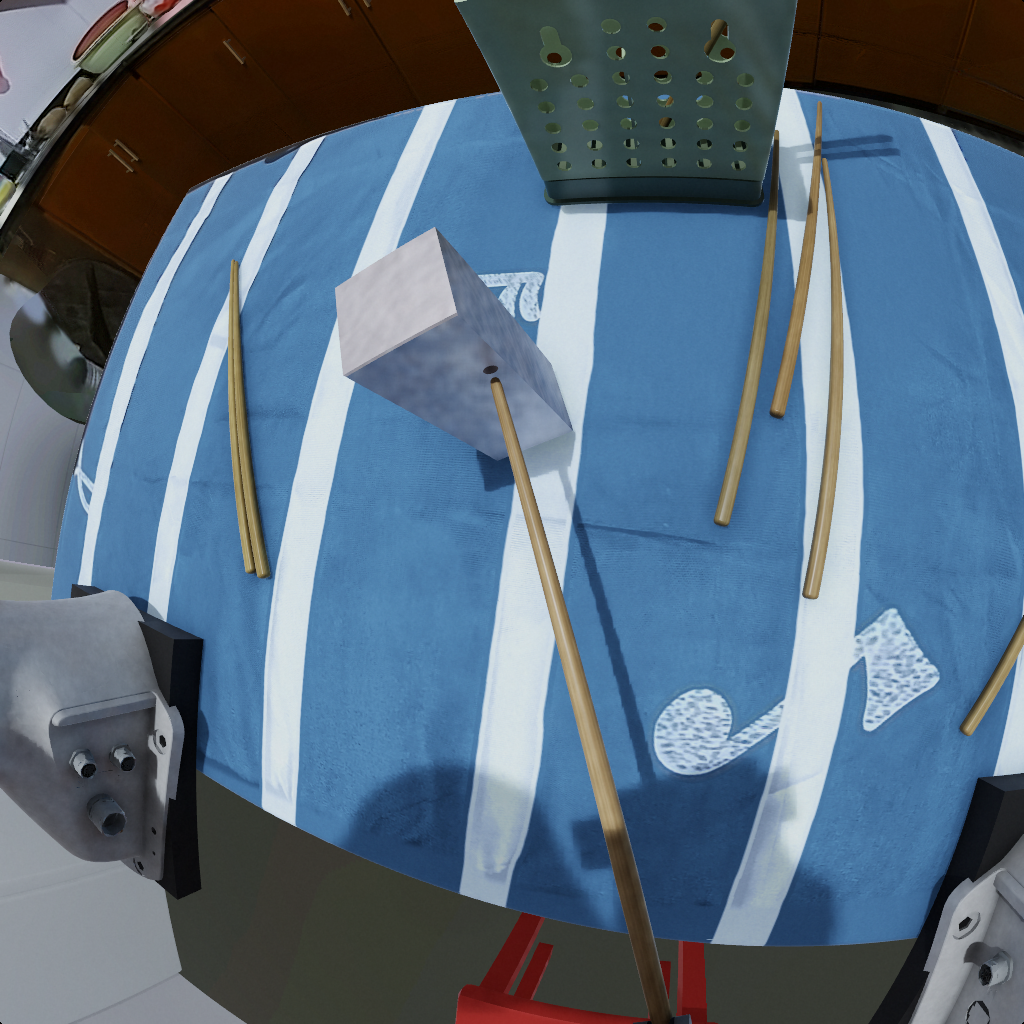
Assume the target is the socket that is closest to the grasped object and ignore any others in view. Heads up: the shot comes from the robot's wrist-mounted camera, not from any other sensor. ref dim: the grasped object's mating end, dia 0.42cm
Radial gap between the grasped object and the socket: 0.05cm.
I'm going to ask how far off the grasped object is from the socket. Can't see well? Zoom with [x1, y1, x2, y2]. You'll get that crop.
[430, 340, 560, 470]
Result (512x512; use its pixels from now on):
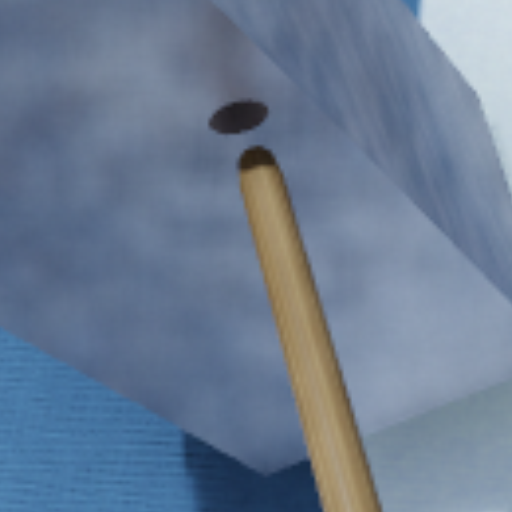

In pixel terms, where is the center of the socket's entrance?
(238, 117)

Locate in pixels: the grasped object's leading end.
(253, 152)

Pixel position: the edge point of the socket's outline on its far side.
(242, 132)

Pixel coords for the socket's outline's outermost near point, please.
(234, 102)

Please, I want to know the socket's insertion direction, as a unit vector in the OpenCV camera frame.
[-0.24, -0.94, 0.25]

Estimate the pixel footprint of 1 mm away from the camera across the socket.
6.1

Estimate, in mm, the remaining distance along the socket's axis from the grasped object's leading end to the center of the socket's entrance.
1.8 mm

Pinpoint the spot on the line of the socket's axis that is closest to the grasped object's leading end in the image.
(243, 134)

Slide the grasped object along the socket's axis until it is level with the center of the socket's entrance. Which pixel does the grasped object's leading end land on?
(248, 135)

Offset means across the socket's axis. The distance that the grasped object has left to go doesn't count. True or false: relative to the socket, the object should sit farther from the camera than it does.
False

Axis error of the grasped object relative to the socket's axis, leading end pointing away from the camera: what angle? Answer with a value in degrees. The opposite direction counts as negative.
+1
